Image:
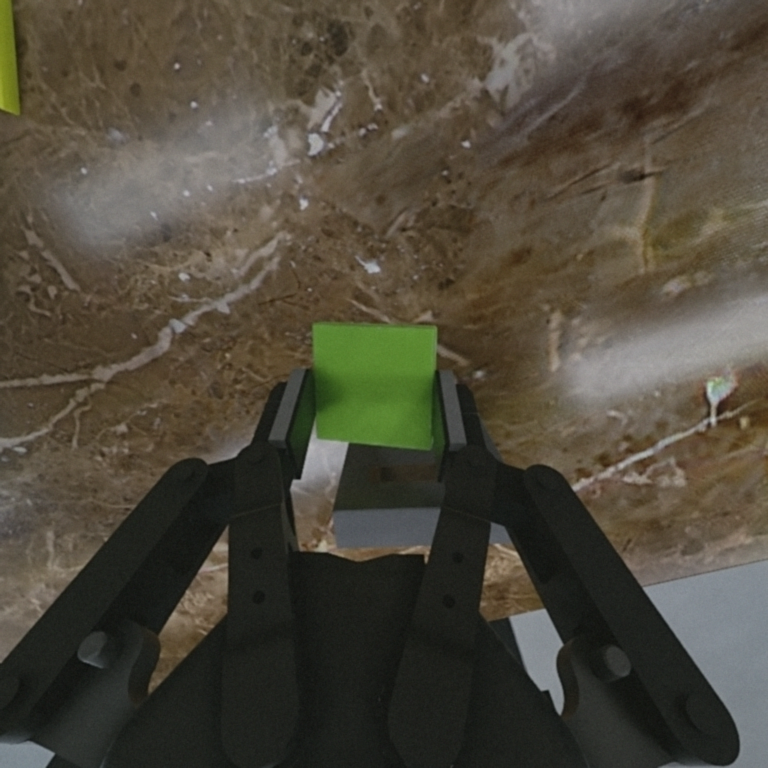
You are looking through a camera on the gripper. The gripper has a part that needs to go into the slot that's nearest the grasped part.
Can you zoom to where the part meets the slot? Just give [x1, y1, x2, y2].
[140, 220, 530, 610]
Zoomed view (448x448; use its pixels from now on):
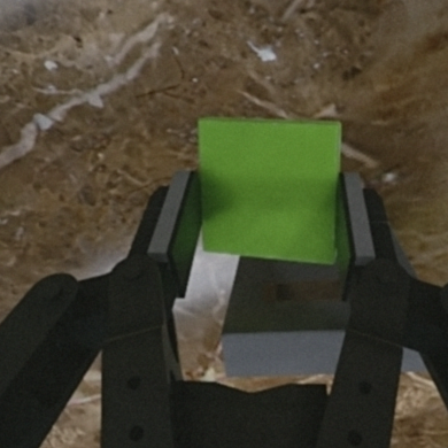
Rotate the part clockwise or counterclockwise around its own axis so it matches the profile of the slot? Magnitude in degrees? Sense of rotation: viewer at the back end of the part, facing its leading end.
Counterclockwise, 10 degrees
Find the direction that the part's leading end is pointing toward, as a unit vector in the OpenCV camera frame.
[-0.01, 0.97, 0.24]
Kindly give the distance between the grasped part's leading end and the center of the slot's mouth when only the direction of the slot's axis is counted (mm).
24.9 mm
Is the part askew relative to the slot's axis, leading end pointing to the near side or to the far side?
Near side
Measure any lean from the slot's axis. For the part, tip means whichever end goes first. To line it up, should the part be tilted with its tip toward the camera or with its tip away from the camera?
Tilt it 6° with its tip away from the camera.
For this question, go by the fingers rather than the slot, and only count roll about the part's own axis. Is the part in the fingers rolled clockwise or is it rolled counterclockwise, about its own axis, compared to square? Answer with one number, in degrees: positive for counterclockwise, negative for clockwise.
-11
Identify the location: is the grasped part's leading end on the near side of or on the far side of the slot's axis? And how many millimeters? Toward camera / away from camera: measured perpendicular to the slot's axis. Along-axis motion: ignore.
Near side, 12.6 mm
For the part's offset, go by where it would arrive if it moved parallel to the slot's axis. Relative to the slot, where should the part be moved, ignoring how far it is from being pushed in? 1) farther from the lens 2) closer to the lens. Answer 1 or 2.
1
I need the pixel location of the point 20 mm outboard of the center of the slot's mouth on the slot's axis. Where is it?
(336, 246)
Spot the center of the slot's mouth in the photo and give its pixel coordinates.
(336, 289)
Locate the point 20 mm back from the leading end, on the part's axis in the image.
(269, 201)
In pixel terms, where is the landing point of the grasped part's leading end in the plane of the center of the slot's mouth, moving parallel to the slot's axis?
(273, 310)
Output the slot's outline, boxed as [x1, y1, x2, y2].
[275, 279, 402, 300]
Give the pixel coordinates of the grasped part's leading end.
(269, 253)
